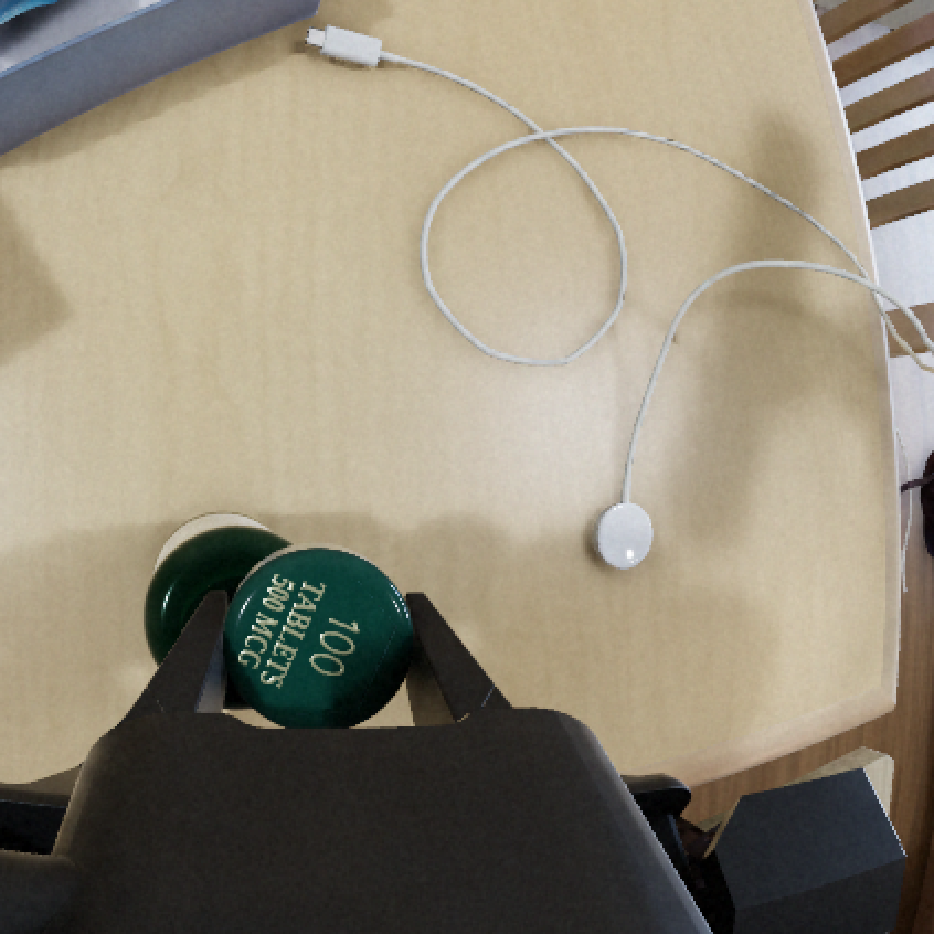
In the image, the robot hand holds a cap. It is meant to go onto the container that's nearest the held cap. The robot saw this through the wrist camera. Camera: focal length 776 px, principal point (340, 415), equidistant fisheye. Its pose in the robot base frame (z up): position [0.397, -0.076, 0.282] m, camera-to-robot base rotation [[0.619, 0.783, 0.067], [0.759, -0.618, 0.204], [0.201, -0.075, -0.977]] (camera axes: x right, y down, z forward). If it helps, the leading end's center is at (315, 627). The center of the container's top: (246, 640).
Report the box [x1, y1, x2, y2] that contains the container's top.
[180, 575, 312, 703]
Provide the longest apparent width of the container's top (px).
133
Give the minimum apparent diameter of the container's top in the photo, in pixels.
128
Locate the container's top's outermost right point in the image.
(312, 638)
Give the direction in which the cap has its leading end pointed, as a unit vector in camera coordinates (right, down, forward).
[-0.07, 0.07, 1.00]
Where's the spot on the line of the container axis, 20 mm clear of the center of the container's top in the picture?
(254, 660)
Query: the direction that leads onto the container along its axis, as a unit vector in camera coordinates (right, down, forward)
[-0.20, 0.08, 0.98]
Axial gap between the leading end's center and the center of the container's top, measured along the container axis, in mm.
Can't tell exactly when looking along the axis: roughly 0 to 10 mm. A look from the side would settle it.
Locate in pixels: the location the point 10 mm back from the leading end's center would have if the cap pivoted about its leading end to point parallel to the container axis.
(323, 636)
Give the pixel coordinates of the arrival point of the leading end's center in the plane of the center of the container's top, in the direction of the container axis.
(311, 622)
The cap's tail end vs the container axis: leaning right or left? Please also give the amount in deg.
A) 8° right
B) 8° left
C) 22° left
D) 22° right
B
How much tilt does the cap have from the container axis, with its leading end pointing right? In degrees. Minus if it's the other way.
8
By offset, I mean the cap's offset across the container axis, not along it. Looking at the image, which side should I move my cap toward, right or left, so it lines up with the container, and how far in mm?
Left, 15.3 mm
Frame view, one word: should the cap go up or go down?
down
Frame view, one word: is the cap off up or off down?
up
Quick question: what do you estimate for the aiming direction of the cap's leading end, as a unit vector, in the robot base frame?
[0.08, 0.11, -0.99]
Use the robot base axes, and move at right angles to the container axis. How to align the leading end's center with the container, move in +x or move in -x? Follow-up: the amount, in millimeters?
6.6 mm -x
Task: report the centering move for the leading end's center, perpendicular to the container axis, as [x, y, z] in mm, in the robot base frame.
[-6.6, -14.3, 0.0]
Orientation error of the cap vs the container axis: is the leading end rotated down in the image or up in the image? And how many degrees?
0°
